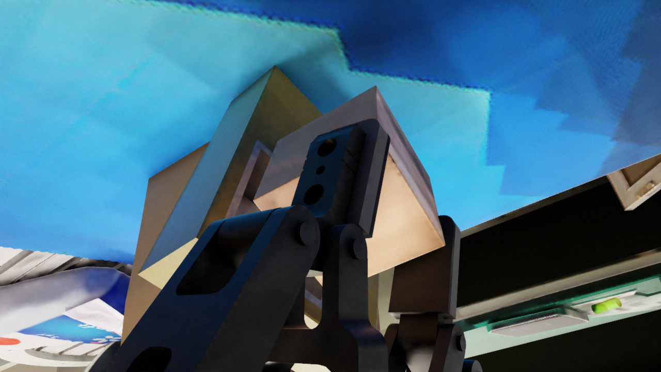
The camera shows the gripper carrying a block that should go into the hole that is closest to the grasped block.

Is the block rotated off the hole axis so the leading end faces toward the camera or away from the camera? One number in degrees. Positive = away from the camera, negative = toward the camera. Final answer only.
-12
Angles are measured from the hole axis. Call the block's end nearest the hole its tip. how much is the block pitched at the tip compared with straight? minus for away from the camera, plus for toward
+12°
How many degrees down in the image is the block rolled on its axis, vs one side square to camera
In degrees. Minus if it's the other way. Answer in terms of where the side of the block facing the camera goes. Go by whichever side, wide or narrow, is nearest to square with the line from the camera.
26
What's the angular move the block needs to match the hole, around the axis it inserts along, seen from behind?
7 degrees counterclockwise
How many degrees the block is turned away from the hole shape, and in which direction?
7° clockwise
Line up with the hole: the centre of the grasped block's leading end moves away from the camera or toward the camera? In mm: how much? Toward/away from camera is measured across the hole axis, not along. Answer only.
Away, 7.1 mm
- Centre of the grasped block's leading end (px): (301, 212)
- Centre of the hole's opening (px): (289, 221)
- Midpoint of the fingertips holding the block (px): (395, 192)
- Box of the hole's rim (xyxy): [228, 148, 334, 300]
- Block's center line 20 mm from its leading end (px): (343, 192)
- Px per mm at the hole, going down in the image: 2.3
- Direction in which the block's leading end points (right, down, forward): [-0.84, 0.42, 0.33]
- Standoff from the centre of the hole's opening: 12.7 mm
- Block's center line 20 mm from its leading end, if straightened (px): (338, 191)
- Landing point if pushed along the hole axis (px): (279, 224)
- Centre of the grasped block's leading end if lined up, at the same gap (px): (310, 209)
